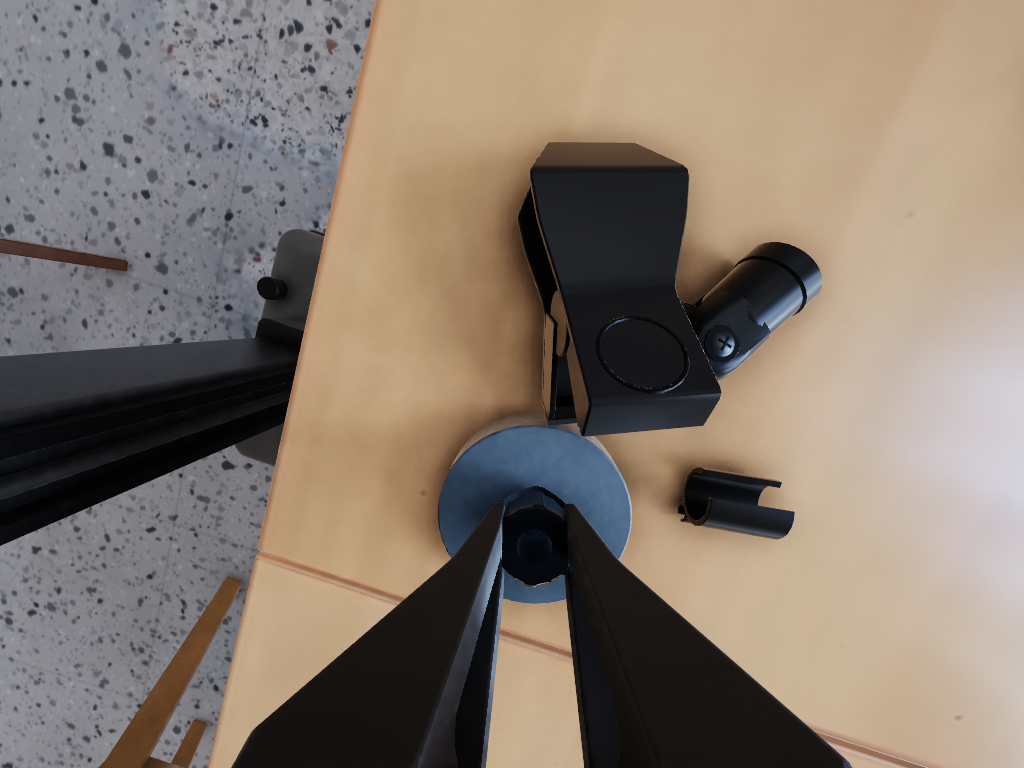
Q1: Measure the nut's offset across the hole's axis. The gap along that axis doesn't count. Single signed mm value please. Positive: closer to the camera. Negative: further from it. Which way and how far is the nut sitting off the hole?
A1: 1.9
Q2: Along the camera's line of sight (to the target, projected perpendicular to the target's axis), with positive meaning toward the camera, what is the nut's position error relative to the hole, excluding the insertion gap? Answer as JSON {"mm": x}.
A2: {"mm": 1.9}
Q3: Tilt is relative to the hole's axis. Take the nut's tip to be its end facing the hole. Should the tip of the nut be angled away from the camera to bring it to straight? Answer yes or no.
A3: no
